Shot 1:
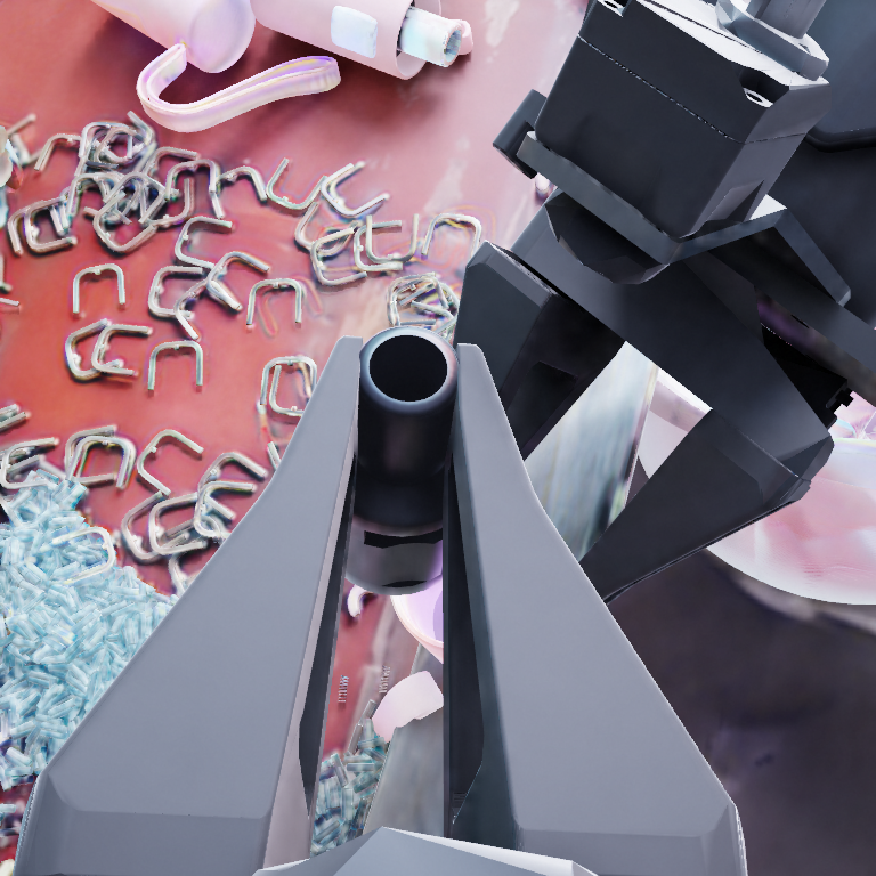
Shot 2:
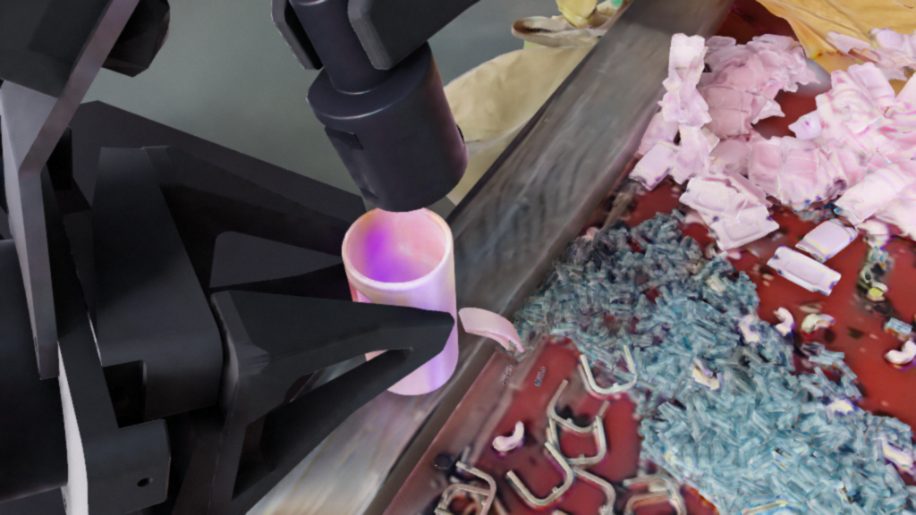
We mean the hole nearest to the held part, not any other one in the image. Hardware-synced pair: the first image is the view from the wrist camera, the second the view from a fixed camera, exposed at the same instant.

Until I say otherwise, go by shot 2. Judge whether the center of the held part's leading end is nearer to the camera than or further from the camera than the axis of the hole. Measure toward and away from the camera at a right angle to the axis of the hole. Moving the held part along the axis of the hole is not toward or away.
nearer
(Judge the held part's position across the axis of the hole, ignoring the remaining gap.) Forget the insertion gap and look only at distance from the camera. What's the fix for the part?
Move it away from the camera.
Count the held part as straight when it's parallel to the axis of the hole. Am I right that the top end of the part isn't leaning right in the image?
Yes
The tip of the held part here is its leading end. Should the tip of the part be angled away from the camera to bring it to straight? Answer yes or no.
no
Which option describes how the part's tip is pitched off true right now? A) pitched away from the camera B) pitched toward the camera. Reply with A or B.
A
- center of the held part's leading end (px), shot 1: (395, 524)
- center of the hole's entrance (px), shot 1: (461, 576)
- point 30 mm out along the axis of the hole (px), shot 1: (443, 542)
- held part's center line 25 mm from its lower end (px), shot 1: (400, 461)
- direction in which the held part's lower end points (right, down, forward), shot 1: [-0.07, 0.47, 0.88]
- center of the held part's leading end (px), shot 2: (413, 168)
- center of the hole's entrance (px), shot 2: (397, 243)
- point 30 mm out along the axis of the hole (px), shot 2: (385, 162)
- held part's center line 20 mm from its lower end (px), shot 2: (384, 108)
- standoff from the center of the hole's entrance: 32.6 mm
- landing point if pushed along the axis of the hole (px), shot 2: (422, 256)
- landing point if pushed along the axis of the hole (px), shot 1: (421, 563)
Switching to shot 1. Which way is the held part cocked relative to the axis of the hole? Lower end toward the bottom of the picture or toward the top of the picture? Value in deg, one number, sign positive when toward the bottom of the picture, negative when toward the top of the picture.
9
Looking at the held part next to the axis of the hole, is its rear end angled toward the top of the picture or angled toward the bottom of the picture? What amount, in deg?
9° up
